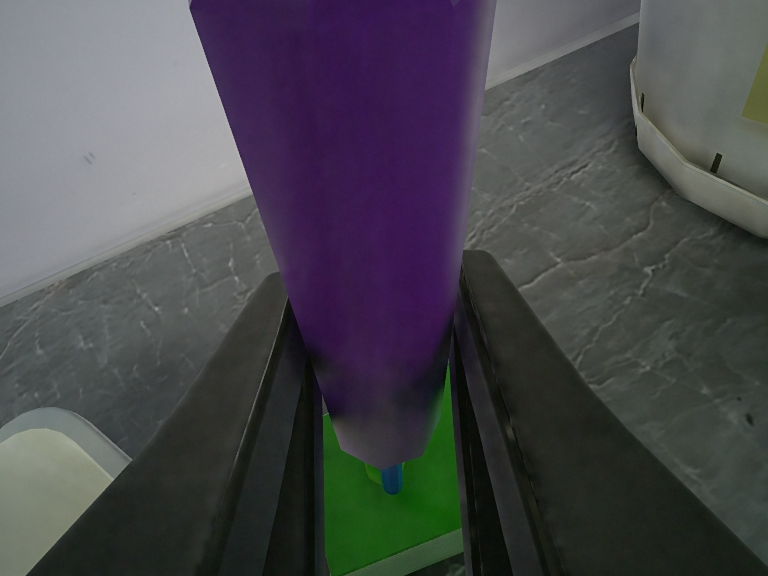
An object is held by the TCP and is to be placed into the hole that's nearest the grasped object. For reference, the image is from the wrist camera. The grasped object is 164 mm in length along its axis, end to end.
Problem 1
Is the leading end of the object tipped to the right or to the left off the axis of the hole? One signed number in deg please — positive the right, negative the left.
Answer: -14
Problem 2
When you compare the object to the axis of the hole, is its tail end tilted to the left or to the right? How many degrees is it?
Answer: 14 deg right
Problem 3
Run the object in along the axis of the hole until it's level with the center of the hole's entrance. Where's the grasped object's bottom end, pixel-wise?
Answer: (394,488)
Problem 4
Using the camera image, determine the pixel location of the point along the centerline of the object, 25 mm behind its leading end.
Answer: (389,455)
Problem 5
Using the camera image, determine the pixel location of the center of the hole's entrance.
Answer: (384,462)
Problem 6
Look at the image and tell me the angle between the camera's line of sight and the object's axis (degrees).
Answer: 14
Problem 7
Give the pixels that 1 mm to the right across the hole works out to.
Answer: 3.6
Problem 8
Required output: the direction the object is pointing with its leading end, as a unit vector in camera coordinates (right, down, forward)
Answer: [0.04, 0.60, 0.80]
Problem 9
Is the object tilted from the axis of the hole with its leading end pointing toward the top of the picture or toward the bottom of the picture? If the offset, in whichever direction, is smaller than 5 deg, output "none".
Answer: none
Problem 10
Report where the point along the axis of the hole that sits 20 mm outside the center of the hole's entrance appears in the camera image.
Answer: (361,441)
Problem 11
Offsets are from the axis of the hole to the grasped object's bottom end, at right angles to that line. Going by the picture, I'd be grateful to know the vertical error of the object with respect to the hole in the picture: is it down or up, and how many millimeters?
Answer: Down, 6.6 mm
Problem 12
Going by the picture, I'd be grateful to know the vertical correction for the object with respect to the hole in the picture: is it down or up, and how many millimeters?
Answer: Up, 6.6 mm
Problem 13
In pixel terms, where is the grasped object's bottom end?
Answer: (392,486)
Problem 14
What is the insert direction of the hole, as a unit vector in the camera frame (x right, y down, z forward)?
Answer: [0.28, 0.54, 0.80]
